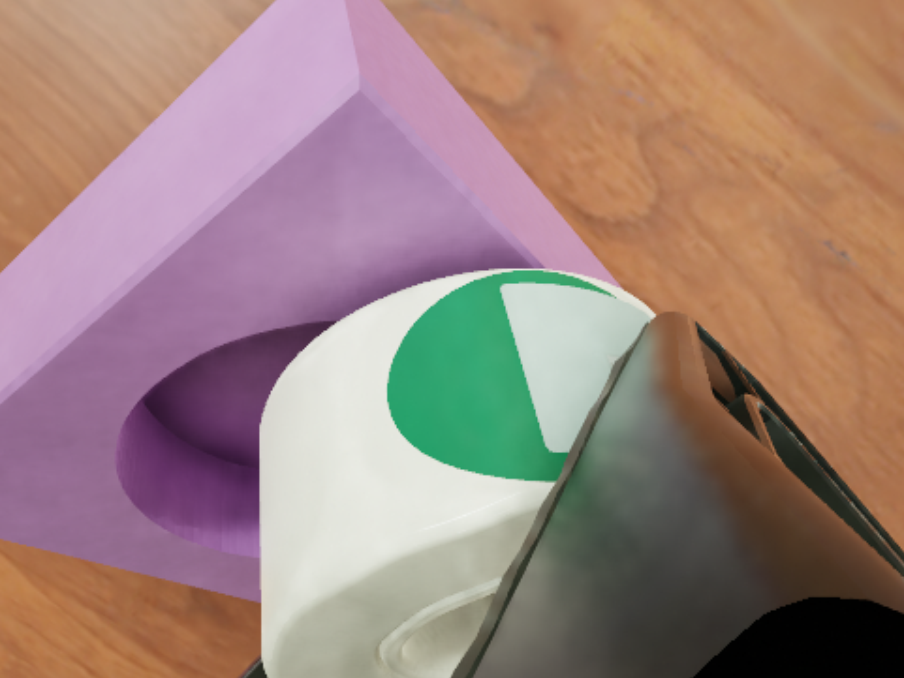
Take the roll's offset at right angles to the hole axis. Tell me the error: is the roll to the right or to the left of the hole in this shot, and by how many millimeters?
To the right, 19 millimeters
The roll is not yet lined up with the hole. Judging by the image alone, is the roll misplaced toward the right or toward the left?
Toward the right
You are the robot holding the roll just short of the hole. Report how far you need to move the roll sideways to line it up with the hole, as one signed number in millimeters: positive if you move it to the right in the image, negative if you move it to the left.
-19 mm
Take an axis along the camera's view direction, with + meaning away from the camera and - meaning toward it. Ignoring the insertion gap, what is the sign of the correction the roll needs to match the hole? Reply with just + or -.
+
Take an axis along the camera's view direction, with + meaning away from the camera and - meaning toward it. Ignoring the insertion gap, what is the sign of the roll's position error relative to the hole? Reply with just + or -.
-
